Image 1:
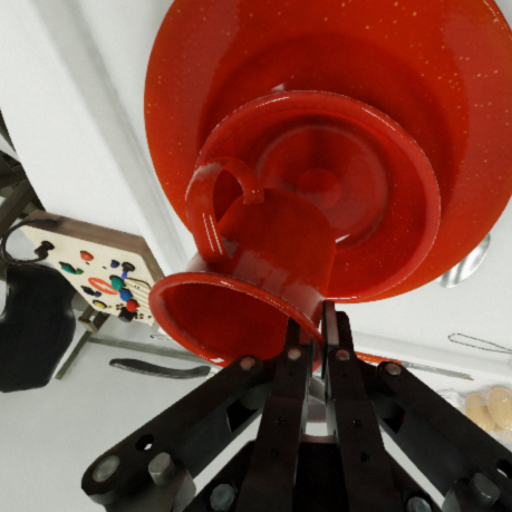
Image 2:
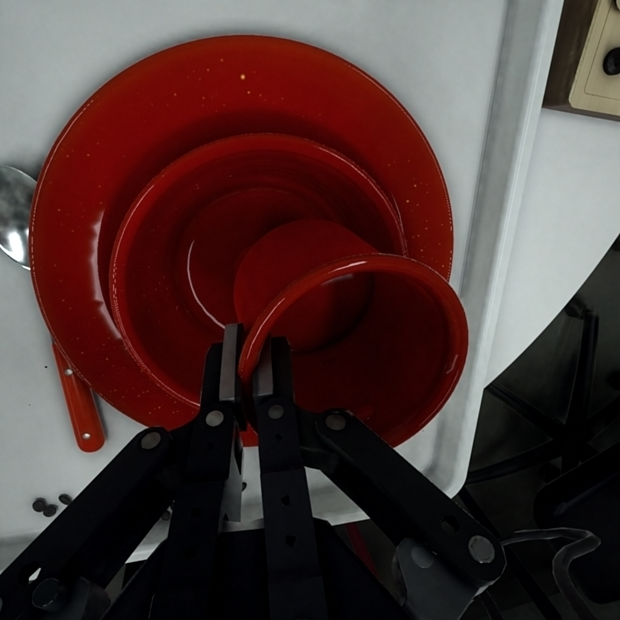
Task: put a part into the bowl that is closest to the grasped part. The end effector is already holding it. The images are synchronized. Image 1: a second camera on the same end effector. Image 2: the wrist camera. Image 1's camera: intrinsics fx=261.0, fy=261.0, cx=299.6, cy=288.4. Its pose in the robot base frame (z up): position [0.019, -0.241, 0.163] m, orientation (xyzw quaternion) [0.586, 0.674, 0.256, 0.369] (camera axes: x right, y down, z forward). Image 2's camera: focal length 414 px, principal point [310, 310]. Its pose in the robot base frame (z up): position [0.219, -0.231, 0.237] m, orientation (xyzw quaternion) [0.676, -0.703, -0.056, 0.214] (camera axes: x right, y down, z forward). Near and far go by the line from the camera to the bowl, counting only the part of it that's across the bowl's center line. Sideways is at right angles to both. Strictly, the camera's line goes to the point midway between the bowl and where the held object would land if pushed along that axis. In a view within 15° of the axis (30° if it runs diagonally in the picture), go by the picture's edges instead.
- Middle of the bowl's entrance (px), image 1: [308, 234]
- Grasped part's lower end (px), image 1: [280, 240]
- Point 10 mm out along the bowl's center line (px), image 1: [305, 244]
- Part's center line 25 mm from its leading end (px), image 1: [269, 264]
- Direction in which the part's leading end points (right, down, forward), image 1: [0.23, -0.74, 0.64]
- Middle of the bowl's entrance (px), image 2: [271, 295]
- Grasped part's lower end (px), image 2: [306, 290]
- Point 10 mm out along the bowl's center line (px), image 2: [274, 301]
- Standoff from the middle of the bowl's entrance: 5.9 mm
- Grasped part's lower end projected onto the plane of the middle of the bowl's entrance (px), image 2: [304, 286]
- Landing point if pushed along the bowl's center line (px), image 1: [282, 234]
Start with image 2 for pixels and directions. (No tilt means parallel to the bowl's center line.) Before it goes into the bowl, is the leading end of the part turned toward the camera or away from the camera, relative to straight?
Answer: toward
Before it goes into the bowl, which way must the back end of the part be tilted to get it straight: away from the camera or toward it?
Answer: The back end must be tilted 4° toward the camera.
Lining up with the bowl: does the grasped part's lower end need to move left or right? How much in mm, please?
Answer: 18.1 mm left
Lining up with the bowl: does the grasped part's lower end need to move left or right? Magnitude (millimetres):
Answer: 18.1 mm left
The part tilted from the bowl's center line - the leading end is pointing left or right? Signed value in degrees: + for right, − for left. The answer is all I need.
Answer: 0
